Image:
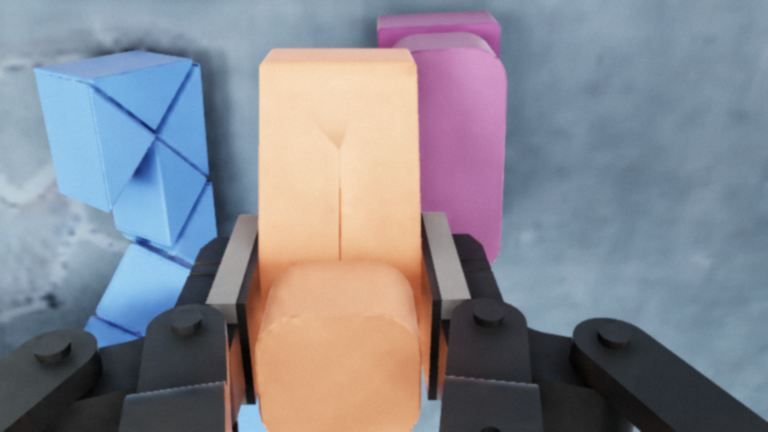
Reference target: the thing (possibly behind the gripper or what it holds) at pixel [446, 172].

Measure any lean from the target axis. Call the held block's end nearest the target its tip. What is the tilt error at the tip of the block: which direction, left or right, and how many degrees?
Left, 2°
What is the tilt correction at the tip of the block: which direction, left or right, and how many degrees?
Right, 2°
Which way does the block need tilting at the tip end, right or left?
Right
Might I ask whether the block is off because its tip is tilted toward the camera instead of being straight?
No
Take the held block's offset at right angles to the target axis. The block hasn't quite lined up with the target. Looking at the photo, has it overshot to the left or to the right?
It has overshot to the left.
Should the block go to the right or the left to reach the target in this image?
The right
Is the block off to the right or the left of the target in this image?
The left
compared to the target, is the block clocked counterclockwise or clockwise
clockwise
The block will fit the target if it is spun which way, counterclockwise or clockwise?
counterclockwise
